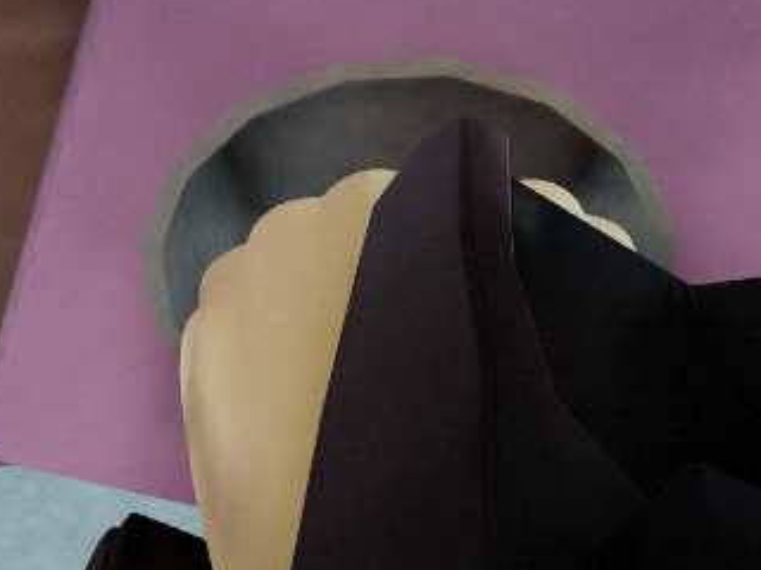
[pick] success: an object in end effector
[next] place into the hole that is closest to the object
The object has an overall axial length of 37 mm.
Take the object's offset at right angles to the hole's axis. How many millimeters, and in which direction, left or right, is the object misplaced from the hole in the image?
0.7 mm, right
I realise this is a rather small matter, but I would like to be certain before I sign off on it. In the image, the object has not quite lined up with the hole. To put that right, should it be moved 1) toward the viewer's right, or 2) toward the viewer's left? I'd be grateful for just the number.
2
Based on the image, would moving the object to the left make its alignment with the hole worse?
No
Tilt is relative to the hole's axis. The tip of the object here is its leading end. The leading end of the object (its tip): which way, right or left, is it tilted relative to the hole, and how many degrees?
Left, 4°
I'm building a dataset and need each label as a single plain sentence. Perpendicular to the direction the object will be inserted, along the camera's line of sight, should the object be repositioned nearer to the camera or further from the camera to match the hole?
It should be repositioned nearer to the camera.
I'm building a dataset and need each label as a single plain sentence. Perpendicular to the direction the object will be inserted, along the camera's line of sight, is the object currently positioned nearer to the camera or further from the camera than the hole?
It is positioned further from the camera.
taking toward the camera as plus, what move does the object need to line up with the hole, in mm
+2.8 mm
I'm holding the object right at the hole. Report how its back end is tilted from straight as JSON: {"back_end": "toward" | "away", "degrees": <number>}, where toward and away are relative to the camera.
{"back_end": "away", "degrees": 3}
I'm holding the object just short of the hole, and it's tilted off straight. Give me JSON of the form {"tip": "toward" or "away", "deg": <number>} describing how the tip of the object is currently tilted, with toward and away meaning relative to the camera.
{"tip": "toward", "deg": 3}
